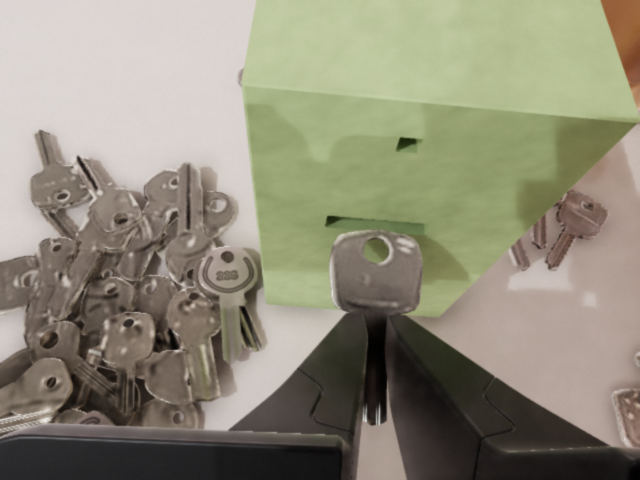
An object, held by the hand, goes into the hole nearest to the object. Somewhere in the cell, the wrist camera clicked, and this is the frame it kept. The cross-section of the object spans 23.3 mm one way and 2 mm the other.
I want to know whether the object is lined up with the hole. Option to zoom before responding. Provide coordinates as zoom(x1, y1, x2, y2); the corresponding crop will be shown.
zoom(240, 120, 560, 440)
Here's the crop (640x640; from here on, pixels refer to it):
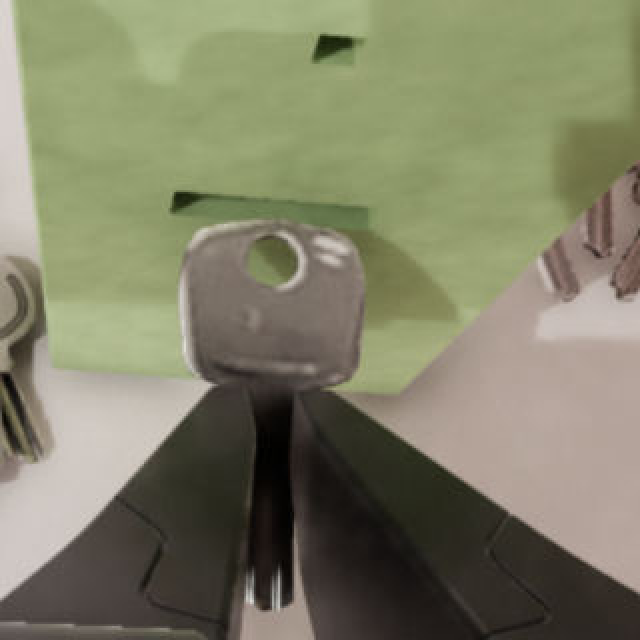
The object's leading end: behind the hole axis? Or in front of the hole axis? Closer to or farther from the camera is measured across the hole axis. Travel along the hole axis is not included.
in front
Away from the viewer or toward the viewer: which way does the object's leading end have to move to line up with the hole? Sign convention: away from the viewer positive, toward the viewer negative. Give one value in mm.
4
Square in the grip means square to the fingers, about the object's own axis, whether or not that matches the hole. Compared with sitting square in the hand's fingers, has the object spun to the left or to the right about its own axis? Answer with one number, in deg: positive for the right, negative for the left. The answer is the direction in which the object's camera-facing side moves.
2
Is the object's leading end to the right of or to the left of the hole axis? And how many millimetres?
0 mm
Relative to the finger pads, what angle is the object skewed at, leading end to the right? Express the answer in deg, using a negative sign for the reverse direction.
0
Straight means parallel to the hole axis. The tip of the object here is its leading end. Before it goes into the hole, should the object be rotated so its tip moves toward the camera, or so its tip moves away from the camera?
It should be rotated so its tip moves away from the camera.
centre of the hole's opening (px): (275, 211)
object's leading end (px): (273, 219)
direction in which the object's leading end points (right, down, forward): [0.04, -0.98, 0.19]
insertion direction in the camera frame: [0.06, -0.89, 0.45]
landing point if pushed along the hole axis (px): (273, 194)
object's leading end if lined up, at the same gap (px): (275, 235)
